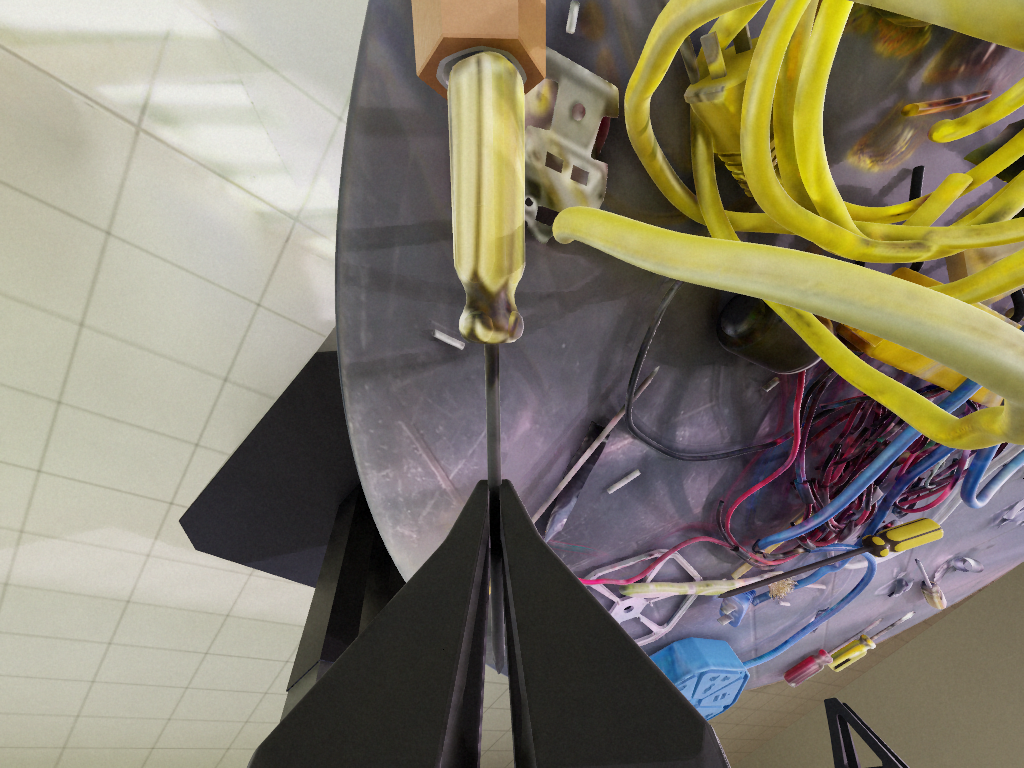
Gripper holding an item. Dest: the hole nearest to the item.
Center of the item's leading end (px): (485, 66)
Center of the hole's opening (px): (481, 77)
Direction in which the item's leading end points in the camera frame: [-0.01, -0.98, -0.18]
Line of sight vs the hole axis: 62°
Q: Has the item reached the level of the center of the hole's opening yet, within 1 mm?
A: Yes
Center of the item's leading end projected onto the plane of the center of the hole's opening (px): (485, 64)
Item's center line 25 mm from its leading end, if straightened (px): (489, 182)
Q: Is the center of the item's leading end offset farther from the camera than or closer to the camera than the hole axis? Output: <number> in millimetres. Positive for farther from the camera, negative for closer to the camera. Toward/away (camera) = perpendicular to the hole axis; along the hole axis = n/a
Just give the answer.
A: -5
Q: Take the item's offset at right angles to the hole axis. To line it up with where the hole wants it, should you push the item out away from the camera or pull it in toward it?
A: Push out
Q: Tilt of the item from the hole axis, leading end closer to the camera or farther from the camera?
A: Farther
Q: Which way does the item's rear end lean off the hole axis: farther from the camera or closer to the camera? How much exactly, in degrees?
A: 2° closer
